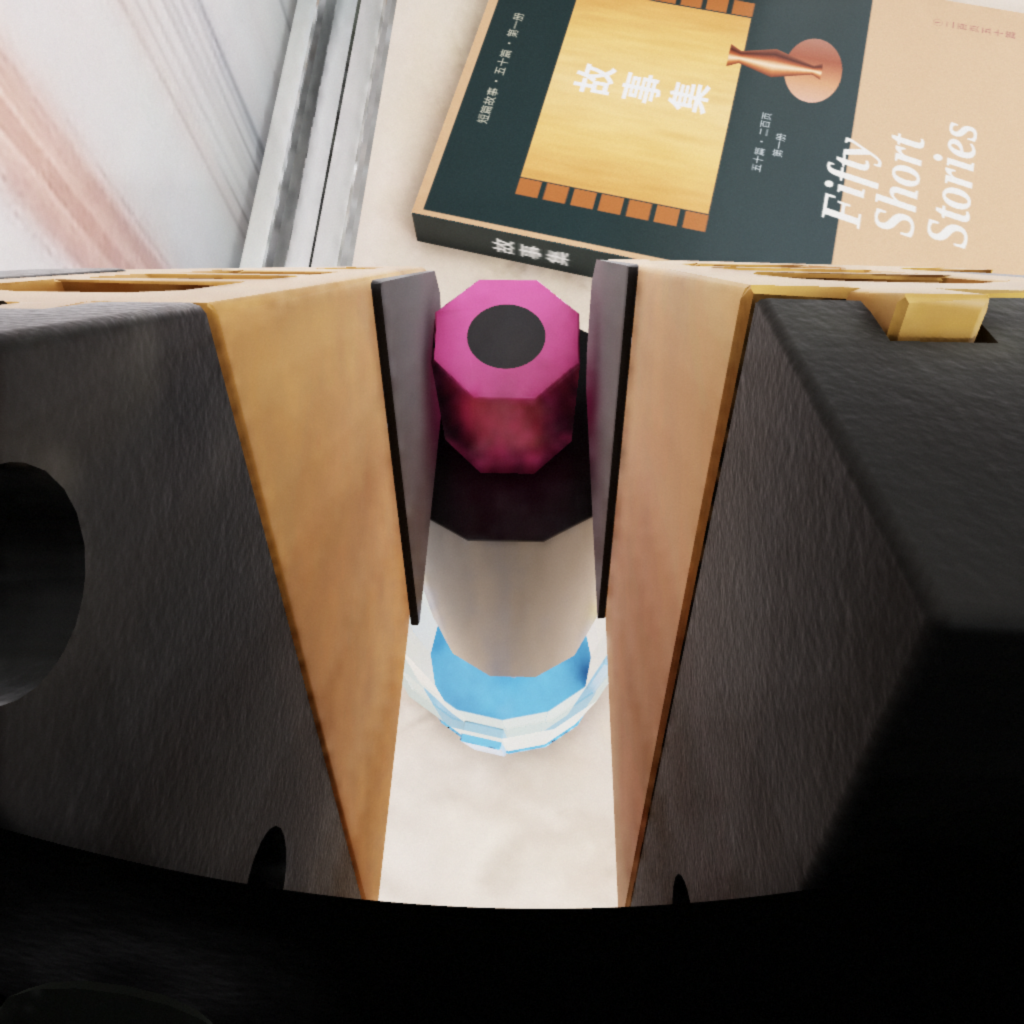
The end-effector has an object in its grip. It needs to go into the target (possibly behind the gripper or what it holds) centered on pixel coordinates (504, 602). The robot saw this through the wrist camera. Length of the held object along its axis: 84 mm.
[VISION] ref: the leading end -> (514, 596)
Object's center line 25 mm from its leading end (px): (513, 550)
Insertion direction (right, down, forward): [0.02, 0.32, 0.95]

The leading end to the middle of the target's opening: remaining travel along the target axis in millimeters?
Unclear when looking along the axis: about 0 to 16 mm. A look from the side would settle it.
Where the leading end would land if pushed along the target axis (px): (514, 600)

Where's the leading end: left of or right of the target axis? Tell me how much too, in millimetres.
2.0 mm right

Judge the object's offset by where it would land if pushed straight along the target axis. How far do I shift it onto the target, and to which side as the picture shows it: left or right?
2.0 mm to the left

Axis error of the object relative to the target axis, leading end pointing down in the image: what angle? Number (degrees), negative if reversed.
5.6

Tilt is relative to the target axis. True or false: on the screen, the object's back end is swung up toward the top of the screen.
True

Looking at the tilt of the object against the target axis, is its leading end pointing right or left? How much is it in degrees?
0.2° left

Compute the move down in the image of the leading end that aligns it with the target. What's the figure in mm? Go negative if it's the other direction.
0.5
